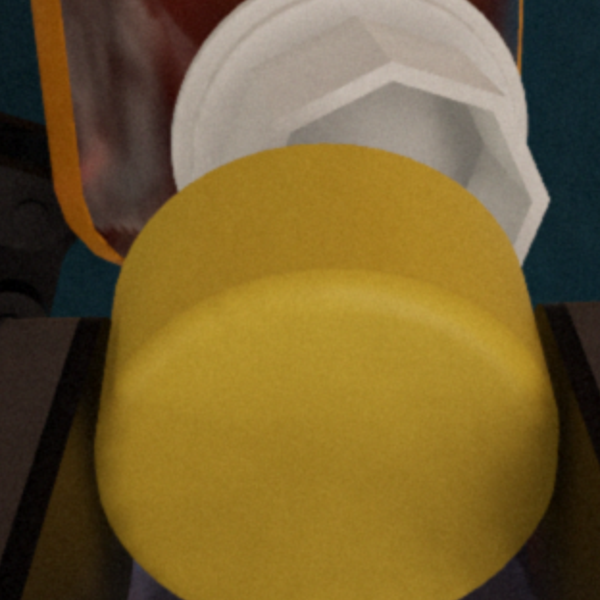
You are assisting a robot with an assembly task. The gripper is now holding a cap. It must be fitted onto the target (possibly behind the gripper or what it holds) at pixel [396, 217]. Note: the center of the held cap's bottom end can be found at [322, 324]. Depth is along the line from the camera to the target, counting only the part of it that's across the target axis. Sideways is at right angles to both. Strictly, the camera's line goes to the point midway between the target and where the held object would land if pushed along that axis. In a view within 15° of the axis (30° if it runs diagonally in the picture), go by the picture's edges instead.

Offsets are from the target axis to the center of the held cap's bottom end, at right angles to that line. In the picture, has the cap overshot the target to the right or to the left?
It has overshot to the left.
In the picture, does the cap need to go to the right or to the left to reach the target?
It needs to go to the right.
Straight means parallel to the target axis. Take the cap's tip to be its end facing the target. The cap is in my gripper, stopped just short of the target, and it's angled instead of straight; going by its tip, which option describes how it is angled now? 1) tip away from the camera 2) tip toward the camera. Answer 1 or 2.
2
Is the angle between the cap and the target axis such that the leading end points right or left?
right
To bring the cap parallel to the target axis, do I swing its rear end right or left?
right
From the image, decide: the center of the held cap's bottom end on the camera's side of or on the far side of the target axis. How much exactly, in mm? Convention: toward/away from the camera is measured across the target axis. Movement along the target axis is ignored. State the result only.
1.6 mm to the far side
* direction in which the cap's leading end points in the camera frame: [-0.07, -0.54, 0.84]
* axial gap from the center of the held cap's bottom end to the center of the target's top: 7.9 mm
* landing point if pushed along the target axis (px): [305, 280]
